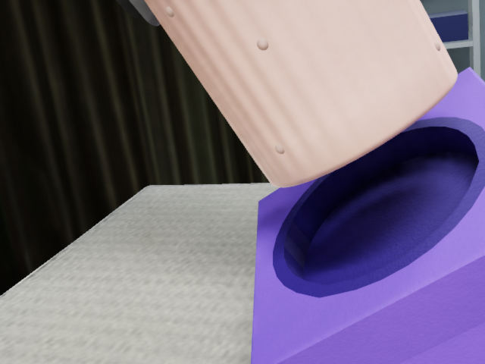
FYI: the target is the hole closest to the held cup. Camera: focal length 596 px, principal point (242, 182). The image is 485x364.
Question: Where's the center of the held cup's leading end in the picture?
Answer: (361, 130)
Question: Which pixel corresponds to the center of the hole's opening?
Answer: (372, 199)
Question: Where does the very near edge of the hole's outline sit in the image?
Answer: (408, 253)
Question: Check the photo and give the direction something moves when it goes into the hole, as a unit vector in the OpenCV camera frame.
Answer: [0.61, 0.72, 0.35]
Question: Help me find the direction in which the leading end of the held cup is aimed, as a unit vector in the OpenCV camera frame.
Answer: [0.54, 0.82, 0.16]
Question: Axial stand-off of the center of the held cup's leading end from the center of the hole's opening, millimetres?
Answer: 23.4 mm
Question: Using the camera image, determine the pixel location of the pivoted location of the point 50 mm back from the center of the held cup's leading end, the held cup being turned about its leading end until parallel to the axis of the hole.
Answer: (278, 16)
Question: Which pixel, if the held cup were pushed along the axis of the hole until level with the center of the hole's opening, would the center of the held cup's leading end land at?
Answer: (395, 177)
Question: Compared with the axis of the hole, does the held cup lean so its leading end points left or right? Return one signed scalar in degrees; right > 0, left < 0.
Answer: -5
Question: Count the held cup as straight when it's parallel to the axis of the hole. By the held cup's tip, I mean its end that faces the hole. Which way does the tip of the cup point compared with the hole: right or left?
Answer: Left
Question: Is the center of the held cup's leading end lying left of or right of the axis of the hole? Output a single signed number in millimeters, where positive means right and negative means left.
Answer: 11.3
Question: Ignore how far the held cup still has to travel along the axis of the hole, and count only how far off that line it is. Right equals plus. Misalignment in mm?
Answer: 11.3 mm
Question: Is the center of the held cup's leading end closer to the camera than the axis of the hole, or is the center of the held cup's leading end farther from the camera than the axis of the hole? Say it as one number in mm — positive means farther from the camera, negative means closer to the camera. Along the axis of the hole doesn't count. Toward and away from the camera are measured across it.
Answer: 3.6
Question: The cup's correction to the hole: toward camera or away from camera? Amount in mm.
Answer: Toward camera, 3.6 mm.
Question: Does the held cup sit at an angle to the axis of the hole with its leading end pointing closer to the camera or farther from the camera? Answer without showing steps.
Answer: Closer
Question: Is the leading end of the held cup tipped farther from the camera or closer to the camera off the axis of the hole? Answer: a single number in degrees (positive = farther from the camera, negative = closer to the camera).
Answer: -12
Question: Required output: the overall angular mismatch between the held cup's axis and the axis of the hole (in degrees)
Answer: 13°
